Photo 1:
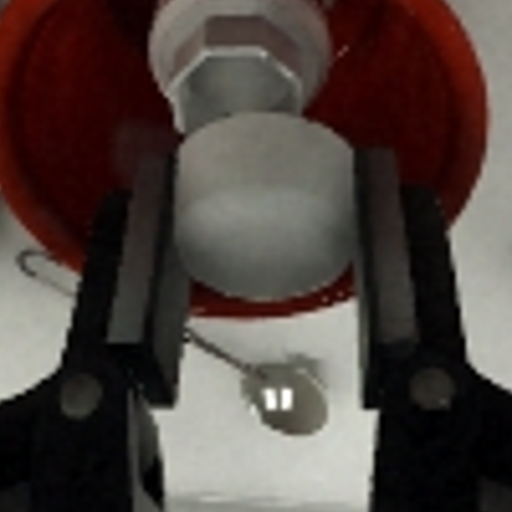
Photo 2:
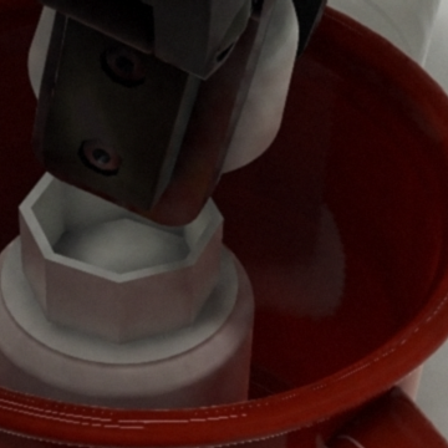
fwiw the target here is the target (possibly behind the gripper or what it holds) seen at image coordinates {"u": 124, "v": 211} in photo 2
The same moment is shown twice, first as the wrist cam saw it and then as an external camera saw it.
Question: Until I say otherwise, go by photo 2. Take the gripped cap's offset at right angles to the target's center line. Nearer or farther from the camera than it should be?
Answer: farther
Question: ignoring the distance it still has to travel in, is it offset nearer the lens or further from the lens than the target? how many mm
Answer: further from the lens, 4.1 mm
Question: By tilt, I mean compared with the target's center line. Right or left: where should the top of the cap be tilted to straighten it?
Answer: left
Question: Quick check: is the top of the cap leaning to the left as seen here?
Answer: No.
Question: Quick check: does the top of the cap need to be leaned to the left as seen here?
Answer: Yes.
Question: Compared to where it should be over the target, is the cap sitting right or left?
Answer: right
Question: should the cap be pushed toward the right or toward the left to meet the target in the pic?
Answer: toward the left
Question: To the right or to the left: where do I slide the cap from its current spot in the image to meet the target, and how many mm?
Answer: To the left, 4.1 mm
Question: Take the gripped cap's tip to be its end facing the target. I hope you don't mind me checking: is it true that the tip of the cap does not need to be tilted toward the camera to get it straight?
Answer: No
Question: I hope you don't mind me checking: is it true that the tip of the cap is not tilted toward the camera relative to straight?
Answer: Yes
